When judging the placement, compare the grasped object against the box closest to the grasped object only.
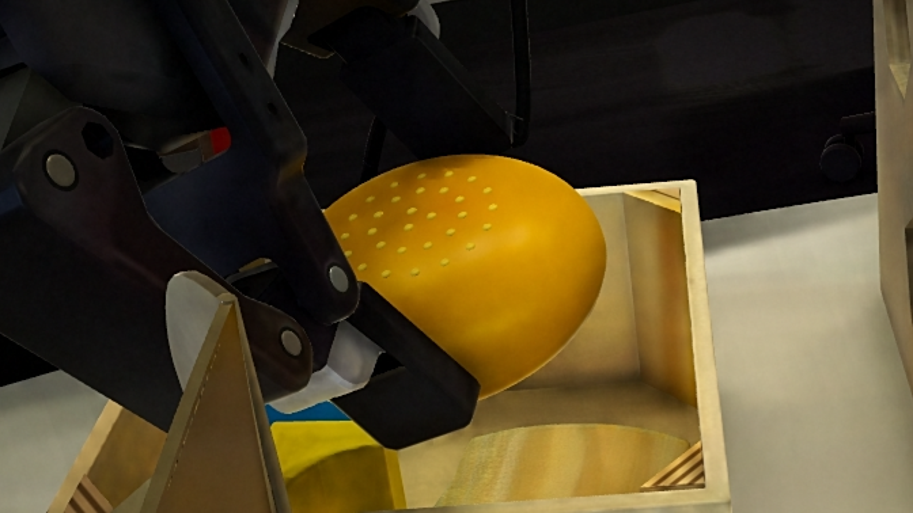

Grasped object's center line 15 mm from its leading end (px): [425, 242]
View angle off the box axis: 59°
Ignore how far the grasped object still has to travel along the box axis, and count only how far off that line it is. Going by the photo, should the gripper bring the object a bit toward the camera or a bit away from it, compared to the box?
A bit away from the camera, 14 mm.
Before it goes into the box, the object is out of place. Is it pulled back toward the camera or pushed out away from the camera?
Pulled back
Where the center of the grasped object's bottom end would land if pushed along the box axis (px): [455, 359]
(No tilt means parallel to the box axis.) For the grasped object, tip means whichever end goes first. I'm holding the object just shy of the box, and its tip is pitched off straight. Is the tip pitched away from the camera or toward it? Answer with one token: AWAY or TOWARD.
AWAY
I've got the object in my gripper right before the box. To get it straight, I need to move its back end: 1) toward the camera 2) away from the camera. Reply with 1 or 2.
2
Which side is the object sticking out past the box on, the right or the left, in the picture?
right
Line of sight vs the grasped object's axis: 51°
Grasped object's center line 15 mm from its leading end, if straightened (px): [434, 233]
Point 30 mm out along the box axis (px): [396, 214]
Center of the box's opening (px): [417, 332]
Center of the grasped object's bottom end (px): [444, 295]
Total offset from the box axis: 16 mm
